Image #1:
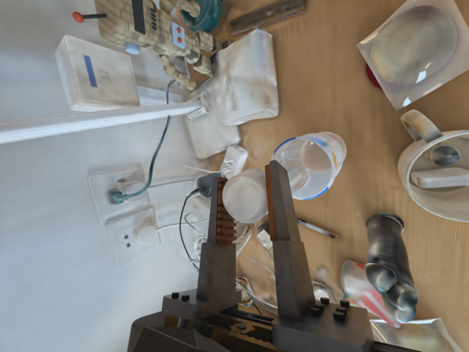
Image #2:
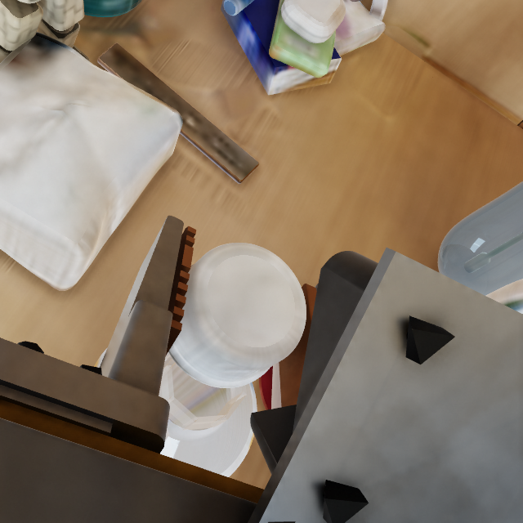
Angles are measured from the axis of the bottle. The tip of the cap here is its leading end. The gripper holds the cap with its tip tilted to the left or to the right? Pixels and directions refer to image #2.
The tip is tilted to the left.

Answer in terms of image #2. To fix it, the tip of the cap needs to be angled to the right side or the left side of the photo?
It needs to be angled to the right side.

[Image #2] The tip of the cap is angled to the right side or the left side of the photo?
It is angled to the left side.

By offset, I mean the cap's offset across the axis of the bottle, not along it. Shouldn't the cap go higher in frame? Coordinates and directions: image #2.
No

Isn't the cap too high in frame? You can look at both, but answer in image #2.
Yes

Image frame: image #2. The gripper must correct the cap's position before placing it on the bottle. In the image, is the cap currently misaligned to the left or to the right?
To the left
